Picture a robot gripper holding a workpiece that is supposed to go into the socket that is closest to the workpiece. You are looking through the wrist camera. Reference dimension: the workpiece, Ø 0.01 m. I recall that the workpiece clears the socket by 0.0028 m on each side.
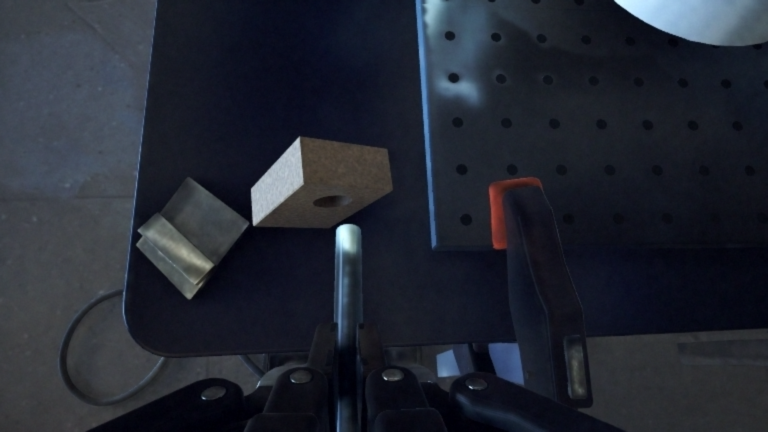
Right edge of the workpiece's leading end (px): (361, 230)
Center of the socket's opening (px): (332, 201)
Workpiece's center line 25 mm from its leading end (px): (348, 286)

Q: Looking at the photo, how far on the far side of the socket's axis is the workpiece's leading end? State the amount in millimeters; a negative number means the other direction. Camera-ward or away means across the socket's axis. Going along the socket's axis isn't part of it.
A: 2.3

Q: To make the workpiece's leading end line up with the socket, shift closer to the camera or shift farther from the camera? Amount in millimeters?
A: 2.3 mm closer
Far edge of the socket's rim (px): (333, 207)
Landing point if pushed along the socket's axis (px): (345, 202)

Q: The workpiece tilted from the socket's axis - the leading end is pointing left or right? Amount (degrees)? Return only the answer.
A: 6° right

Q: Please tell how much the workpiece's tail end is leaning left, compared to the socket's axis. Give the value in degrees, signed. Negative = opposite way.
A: 6
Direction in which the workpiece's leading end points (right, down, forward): [-0.04, -0.80, 0.59]
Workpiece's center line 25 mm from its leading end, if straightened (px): (355, 293)
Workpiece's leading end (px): (348, 230)

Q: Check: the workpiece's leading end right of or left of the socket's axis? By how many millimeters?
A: 5.2 mm right

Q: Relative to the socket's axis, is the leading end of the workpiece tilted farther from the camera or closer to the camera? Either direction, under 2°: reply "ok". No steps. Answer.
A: Farther

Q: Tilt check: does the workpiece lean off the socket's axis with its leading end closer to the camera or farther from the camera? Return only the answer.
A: Farther
